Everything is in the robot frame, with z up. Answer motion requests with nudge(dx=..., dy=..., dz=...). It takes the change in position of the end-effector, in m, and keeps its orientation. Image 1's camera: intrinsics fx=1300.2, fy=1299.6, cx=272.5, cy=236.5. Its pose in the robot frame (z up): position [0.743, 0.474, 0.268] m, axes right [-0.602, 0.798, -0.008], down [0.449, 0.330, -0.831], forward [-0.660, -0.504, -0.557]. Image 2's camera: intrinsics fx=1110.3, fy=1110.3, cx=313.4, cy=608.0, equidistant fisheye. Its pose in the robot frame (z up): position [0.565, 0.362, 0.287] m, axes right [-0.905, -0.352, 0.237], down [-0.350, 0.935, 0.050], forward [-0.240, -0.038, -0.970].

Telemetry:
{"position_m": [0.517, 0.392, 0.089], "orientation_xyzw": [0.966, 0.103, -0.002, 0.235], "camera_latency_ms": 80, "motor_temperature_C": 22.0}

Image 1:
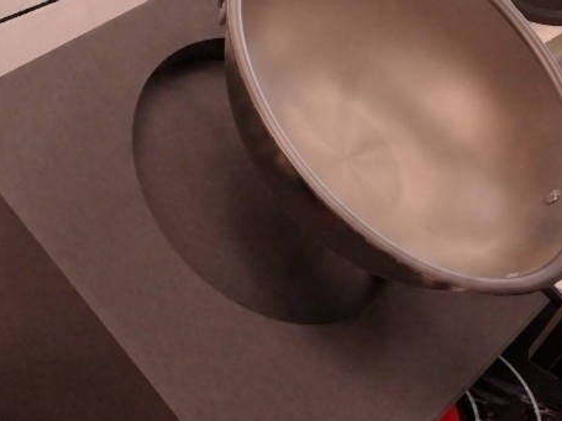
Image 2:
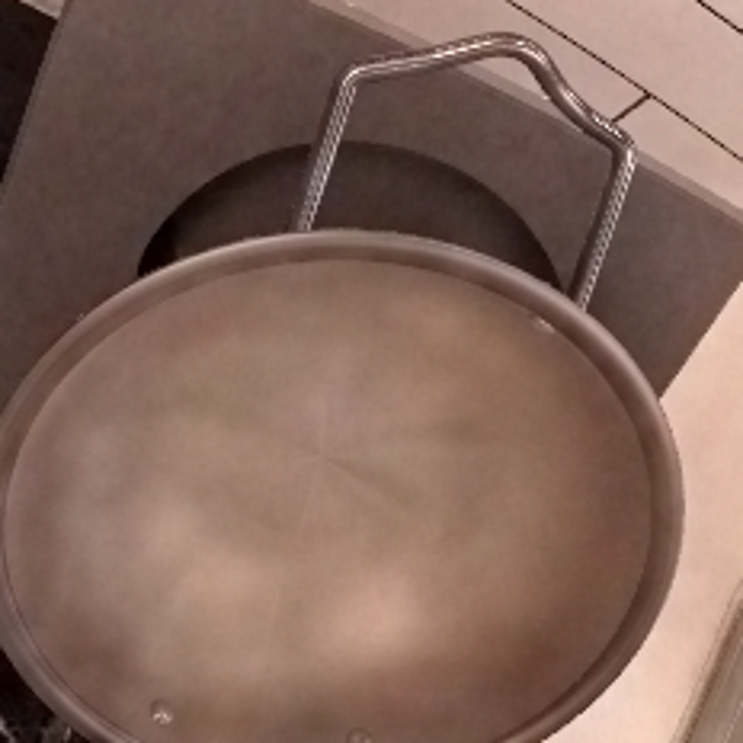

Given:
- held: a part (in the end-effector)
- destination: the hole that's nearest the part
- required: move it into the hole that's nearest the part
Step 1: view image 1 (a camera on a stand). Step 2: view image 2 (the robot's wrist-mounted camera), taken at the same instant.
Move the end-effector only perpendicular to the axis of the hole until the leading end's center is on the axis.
nudge(dx=0.000, dy=-0.006, dz=0.005)

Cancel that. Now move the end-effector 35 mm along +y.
nudge(dx=0.000, dy=0.035, dz=0.000)

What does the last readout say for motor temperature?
22.0 C
